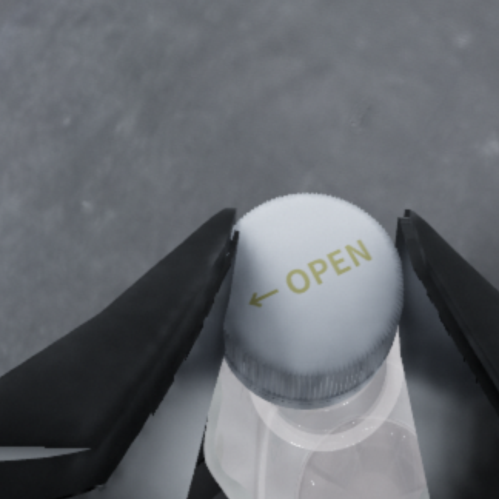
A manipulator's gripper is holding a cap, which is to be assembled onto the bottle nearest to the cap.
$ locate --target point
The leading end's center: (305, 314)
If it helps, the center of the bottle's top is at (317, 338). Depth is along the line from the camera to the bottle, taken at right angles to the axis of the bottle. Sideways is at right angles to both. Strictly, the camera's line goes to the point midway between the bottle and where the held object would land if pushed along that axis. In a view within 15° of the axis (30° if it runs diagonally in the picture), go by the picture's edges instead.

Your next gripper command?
Tilt the cap's top 10° to the left, pivoting on its leading end. Then push it straight on.
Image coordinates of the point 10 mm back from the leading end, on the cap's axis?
(307, 288)
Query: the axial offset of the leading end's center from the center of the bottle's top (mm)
12.5 mm
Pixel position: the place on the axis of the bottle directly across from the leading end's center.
(308, 313)
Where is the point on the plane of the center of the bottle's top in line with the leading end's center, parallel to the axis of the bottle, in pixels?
(314, 339)
